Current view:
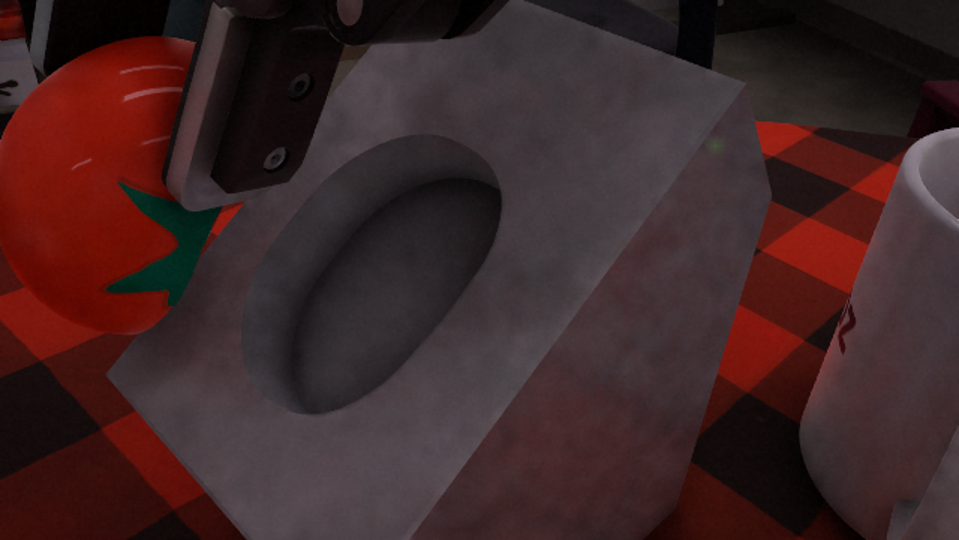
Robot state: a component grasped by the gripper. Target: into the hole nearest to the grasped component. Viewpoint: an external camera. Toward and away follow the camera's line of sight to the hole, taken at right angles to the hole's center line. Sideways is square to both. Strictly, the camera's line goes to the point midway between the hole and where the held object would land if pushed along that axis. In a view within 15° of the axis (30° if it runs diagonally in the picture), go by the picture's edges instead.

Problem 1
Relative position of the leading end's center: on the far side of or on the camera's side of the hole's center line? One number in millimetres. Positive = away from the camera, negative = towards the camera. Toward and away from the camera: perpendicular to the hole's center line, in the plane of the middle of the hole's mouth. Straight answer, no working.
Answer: 38.3
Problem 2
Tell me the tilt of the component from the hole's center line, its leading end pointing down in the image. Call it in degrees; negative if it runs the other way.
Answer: -21.9
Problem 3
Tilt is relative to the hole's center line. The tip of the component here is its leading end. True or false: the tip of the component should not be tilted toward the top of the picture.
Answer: True
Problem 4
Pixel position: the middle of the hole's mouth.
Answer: (361, 264)
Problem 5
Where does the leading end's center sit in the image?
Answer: (154, 188)
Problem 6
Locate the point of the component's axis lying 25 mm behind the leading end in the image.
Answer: (28, 166)
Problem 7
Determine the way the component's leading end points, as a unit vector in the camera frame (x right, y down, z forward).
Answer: [0.57, 0.08, 0.82]
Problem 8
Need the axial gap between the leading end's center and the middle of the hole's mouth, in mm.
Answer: 19.5 mm
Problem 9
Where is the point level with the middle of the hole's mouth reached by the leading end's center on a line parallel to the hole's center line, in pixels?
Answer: (218, 232)
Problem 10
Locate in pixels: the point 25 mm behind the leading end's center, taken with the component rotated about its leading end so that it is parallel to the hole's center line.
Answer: (53, 118)
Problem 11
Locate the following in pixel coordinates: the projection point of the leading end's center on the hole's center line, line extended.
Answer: (304, 218)
